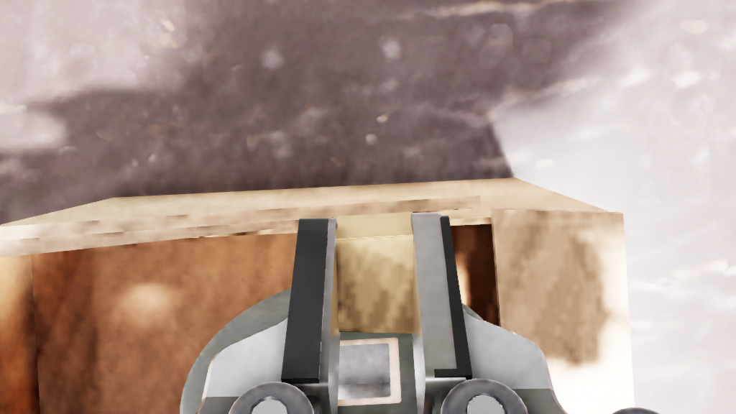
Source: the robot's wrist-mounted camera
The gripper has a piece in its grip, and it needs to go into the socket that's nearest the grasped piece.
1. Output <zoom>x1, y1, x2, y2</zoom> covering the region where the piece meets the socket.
<zoom>240, 104, 550, 414</zoom>
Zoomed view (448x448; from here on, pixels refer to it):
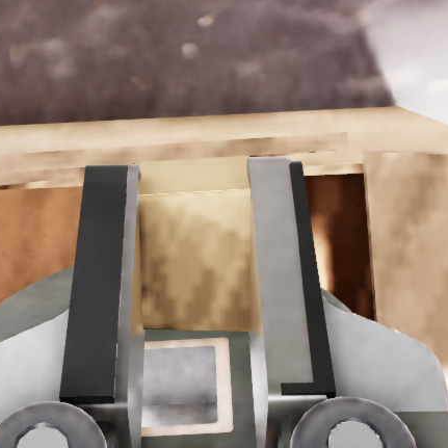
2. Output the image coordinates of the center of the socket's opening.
(152, 385)
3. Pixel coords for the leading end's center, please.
(197, 306)
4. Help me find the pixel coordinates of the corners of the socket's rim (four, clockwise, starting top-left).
(93, 352), (215, 345), (218, 423), (82, 430)
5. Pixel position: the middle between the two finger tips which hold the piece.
(194, 207)
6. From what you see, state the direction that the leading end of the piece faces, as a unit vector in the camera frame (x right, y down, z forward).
[-0.01, 0.96, 0.29]
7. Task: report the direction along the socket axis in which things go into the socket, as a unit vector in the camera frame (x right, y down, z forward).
[0.08, 0.87, 0.49]
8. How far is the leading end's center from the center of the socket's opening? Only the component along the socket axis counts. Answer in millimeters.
14 mm
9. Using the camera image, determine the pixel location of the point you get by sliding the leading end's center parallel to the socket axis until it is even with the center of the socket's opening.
(203, 380)
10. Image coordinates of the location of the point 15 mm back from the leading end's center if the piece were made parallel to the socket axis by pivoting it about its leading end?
(188, 218)
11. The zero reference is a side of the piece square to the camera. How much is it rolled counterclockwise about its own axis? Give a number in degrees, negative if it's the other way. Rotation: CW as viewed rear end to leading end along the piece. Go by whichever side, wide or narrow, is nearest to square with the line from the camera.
0
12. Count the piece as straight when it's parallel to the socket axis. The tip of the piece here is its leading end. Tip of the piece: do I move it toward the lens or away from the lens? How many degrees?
Away from the lens, 12°
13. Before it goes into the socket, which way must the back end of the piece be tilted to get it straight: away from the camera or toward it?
The back end must be tilted 12° toward the camera.
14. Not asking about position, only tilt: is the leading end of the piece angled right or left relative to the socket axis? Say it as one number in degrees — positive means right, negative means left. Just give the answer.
-6
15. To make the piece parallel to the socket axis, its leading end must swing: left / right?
Right
